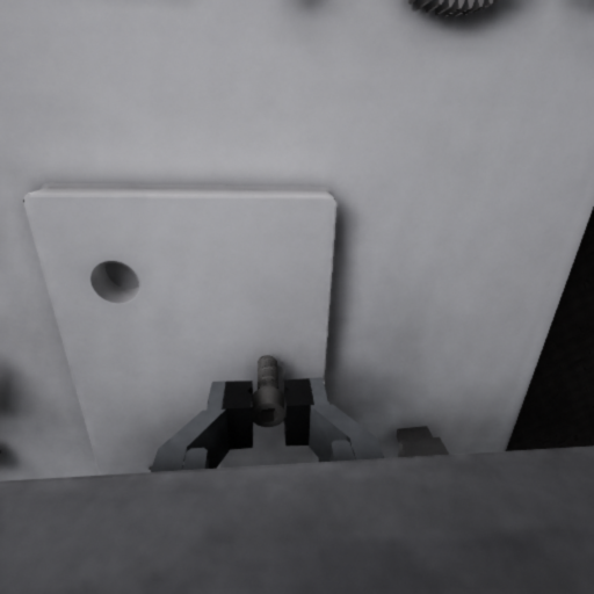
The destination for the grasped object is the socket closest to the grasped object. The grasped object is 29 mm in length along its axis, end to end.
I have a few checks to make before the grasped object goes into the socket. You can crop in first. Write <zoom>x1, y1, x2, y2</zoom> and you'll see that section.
<zoom>200, 300, 320, 420</zoom>
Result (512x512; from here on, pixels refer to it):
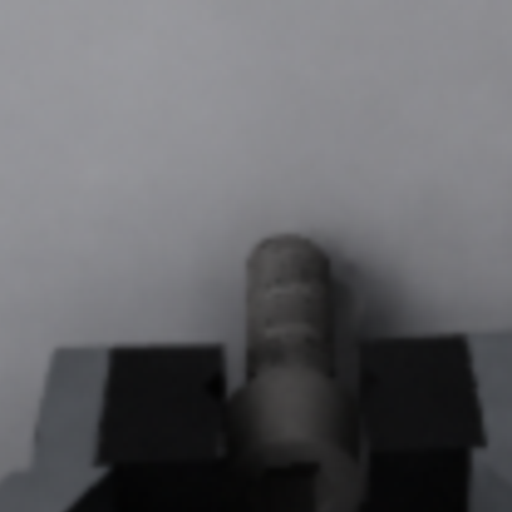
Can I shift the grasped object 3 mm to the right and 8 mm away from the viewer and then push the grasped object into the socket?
Not yet. Tilt the grasped object's rear end 6° toward the viewer, pivoting on its leading end. Then make that move, and guide it straight in.
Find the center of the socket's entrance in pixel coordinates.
[317, 316]
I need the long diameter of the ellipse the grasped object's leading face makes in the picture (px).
84 px
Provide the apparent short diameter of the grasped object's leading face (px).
64 px
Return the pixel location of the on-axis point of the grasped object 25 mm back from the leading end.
[292, 461]
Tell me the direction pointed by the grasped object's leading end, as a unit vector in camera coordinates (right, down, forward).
[-0.08, -0.52, 0.85]
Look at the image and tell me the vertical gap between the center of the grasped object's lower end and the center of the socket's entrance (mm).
2 mm
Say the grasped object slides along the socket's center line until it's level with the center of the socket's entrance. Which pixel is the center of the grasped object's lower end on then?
[288, 253]
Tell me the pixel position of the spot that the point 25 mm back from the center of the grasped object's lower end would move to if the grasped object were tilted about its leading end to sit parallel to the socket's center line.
[294, 437]
